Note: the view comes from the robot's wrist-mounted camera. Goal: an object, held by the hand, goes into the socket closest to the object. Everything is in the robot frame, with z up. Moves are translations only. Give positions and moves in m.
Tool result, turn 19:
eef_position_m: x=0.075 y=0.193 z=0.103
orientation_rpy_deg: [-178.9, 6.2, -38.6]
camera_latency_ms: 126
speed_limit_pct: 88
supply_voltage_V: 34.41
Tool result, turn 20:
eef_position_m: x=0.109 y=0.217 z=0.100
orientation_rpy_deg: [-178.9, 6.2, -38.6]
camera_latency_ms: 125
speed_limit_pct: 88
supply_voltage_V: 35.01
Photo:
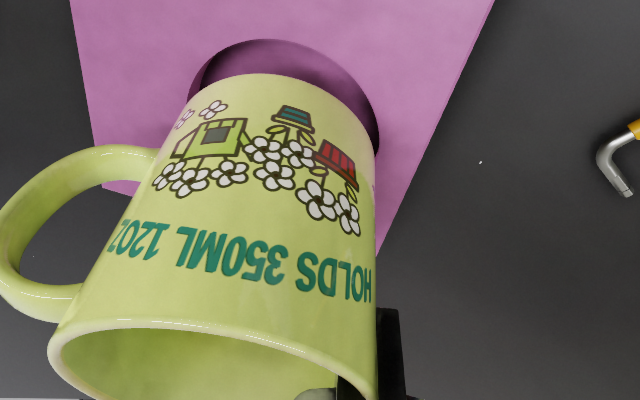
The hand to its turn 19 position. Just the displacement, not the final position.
x=-0.034 y=-0.024 z=0.003

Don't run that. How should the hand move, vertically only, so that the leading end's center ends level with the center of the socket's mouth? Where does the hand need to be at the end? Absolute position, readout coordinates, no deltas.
x=0.109 y=0.217 z=0.093

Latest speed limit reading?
88%
